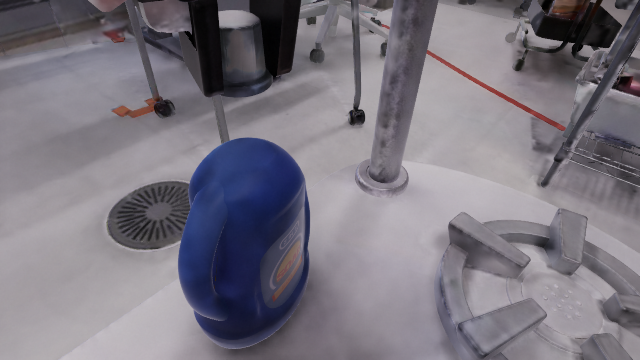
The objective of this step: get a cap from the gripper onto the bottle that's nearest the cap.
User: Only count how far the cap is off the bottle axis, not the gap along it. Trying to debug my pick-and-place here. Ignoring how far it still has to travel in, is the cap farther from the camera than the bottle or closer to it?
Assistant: Farther
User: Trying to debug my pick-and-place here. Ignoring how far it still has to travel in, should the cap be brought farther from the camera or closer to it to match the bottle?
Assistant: Closer
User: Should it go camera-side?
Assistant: Yes.
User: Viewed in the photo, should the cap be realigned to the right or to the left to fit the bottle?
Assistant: Left
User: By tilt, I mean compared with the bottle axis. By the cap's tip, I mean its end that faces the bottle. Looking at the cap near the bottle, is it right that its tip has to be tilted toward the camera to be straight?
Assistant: Yes
